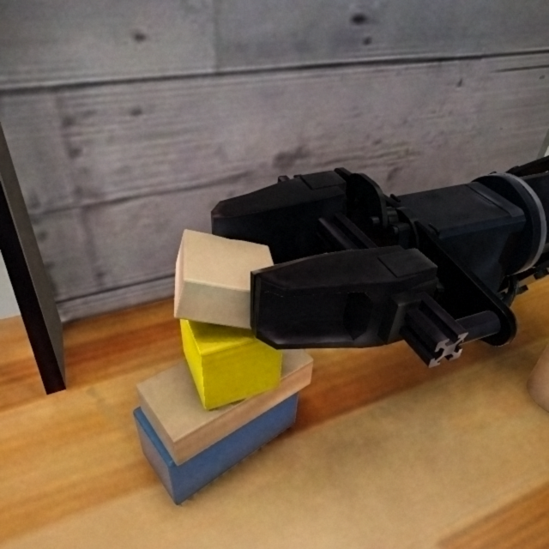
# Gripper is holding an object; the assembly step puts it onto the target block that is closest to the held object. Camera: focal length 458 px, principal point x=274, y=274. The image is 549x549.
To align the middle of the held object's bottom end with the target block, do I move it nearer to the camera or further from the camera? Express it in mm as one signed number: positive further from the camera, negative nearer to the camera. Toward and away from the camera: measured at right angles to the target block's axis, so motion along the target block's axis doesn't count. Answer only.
-1
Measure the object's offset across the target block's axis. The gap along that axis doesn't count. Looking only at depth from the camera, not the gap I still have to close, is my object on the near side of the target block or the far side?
It's on the far side.
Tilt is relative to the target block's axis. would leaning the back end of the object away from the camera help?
no
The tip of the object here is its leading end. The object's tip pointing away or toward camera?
toward
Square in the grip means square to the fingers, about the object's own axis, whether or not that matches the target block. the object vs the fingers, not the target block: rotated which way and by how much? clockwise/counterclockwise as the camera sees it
clockwise, 14°
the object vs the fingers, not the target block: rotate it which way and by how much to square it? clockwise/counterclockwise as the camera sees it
counterclockwise, 14°
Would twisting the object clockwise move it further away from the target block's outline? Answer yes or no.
Yes
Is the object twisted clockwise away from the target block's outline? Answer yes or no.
Yes
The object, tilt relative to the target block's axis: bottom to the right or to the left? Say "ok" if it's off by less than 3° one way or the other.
left
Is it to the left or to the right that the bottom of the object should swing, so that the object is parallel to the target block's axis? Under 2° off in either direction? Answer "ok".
right
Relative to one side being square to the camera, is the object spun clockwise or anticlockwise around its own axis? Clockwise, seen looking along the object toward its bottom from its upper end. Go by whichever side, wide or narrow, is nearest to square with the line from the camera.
anticlockwise
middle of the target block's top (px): x=228, y=311
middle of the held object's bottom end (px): x=219, y=296
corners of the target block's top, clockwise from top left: x=175, y=293, x=252, y=275, x=285, y=330, x=199, y=354
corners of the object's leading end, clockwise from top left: x=175, y=264, x=257, y=278, x=269, y=332, x=173, y=319
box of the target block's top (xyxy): [175, 275, 285, 354]
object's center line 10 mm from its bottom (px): x=227, y=271
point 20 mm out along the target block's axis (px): x=226, y=261
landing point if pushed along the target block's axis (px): x=220, y=309
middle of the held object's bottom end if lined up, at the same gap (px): x=228, y=298
